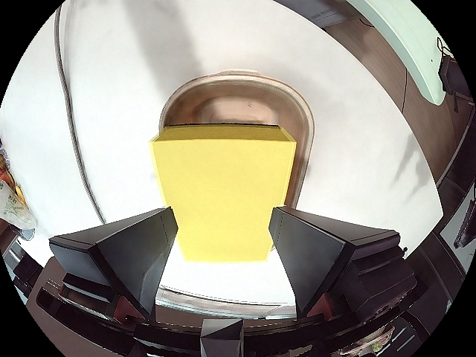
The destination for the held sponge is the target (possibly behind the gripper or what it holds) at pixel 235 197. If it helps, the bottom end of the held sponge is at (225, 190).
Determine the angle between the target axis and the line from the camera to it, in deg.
37

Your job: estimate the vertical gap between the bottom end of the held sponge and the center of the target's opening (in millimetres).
7.6

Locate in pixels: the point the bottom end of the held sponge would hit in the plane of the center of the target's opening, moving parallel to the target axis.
(225, 185)

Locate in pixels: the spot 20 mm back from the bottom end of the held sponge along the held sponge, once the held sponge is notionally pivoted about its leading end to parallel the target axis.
(224, 208)

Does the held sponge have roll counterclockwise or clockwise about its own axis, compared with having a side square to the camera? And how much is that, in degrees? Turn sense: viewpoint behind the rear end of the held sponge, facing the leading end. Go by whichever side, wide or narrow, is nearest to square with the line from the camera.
3° counterclockwise

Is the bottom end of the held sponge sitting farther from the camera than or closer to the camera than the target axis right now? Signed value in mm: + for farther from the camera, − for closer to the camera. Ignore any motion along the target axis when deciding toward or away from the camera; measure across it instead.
-11.8

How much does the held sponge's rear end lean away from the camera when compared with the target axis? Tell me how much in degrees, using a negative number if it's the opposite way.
2

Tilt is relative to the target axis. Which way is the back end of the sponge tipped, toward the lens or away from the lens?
Away from the lens

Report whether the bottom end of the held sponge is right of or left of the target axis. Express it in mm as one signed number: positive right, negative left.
-8.2

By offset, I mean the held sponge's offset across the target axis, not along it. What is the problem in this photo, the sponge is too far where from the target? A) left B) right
A

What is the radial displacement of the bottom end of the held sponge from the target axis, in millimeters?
14.3
